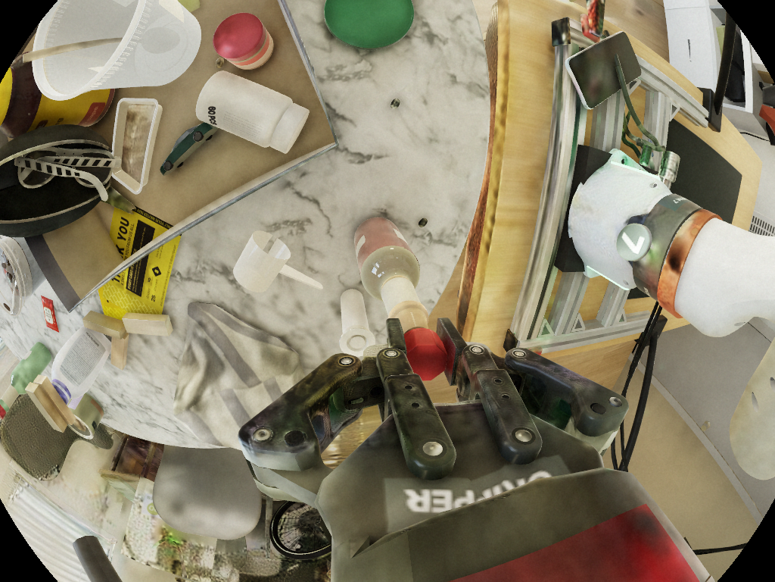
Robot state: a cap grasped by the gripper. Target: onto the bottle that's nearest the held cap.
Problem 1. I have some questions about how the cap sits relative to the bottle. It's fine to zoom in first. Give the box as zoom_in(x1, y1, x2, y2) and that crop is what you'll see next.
zoom_in(360, 280, 470, 390)
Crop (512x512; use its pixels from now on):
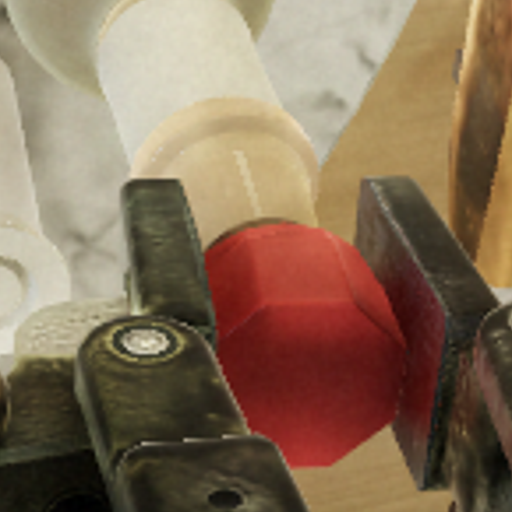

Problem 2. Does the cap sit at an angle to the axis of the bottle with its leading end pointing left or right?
right

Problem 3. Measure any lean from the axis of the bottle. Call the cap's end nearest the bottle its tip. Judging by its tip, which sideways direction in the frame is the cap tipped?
Right
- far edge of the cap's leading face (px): (304, 384)
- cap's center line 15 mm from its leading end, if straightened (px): (310, 398)

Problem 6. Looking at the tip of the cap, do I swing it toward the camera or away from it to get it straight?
Toward

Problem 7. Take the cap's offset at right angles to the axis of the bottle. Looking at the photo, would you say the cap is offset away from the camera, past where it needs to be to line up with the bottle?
No

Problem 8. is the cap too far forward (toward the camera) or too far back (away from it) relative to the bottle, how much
too far forward, 8.3 mm
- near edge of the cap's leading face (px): (244, 229)
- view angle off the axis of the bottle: 41°
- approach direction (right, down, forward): [-0.16, -0.49, 0.86]
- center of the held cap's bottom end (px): (276, 310)
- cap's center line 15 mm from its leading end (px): (299, 392)
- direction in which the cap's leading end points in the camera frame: [-0.08, -0.43, 0.90]
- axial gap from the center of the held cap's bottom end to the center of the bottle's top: 16.5 mm
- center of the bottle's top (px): (259, 273)
